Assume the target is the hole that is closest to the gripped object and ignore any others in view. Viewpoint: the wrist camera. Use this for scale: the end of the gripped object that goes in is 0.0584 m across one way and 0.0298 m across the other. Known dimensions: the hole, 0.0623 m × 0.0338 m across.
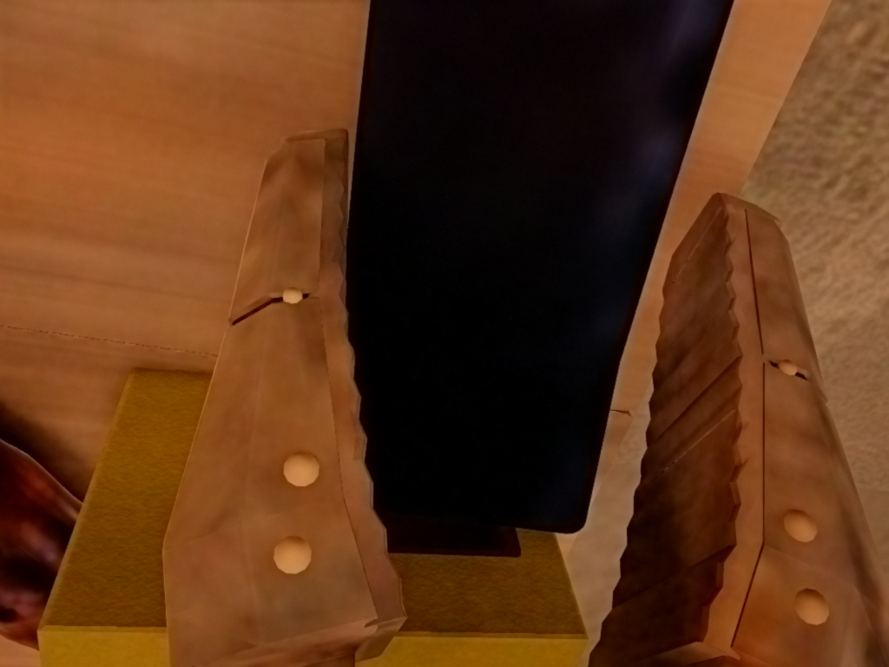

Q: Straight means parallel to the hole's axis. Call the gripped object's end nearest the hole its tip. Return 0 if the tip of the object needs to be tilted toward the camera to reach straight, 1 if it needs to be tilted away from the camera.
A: 1
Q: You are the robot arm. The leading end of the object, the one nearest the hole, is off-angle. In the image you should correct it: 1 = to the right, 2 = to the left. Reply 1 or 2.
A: 2
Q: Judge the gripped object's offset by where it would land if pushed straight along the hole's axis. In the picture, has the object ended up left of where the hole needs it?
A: No
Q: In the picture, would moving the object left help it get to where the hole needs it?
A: Yes
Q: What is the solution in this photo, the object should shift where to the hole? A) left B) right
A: A
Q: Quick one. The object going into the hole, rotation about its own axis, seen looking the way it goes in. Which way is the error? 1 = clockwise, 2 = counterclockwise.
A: 1
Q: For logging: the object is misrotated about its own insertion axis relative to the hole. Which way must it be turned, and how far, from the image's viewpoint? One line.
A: counterclockwise 8 degrees
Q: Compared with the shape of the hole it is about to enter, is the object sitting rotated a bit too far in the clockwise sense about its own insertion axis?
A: Yes
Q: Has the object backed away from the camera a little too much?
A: No
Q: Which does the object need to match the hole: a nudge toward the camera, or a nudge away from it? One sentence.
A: It needs a nudge away from the camera.
